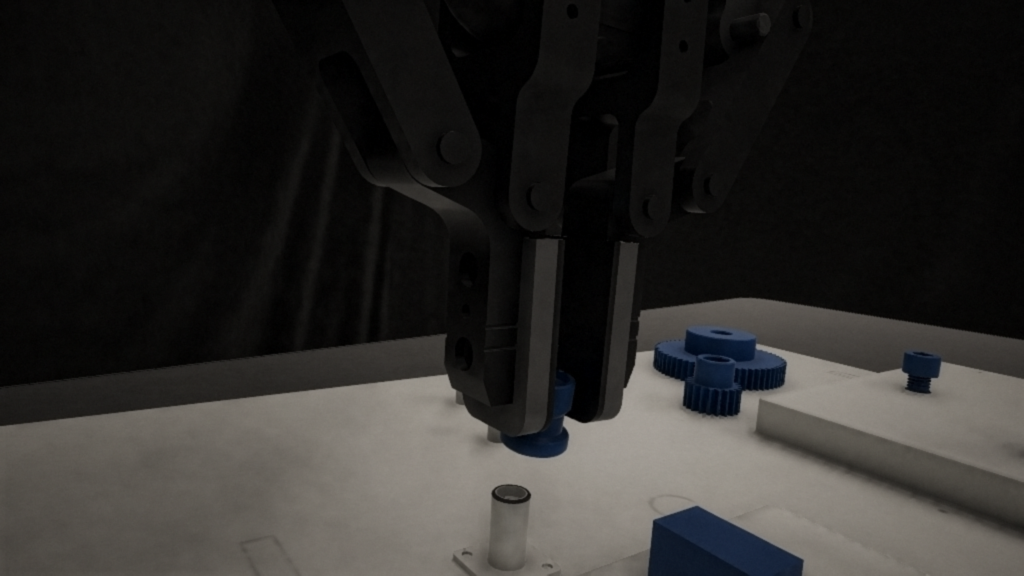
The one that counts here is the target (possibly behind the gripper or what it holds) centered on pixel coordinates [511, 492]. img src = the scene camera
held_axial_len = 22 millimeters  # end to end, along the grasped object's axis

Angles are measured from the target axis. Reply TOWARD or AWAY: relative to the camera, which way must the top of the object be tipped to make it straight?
AWAY

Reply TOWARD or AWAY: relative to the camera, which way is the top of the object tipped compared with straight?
TOWARD

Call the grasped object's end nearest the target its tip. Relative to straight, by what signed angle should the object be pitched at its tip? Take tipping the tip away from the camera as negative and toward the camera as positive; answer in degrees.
+4°

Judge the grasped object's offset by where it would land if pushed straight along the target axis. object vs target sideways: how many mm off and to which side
3.9 mm, right

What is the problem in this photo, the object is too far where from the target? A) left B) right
B

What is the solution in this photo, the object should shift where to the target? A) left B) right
A

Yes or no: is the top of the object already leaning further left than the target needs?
no

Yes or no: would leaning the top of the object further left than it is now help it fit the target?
yes

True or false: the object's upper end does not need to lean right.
true
